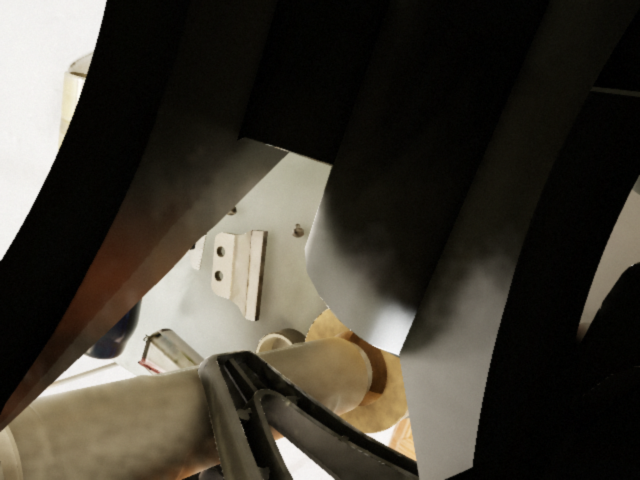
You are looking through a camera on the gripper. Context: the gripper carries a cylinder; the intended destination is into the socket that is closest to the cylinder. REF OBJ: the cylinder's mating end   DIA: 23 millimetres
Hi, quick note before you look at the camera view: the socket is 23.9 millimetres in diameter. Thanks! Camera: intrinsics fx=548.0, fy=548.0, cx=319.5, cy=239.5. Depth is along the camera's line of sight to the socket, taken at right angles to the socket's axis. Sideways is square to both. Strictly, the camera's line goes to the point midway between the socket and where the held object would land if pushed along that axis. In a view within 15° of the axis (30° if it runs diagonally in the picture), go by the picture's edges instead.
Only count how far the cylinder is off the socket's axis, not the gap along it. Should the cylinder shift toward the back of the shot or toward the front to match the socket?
Toward the front

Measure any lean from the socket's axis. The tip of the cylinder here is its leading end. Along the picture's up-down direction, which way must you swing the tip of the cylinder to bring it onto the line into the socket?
Upward

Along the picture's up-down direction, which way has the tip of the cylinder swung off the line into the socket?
Downward
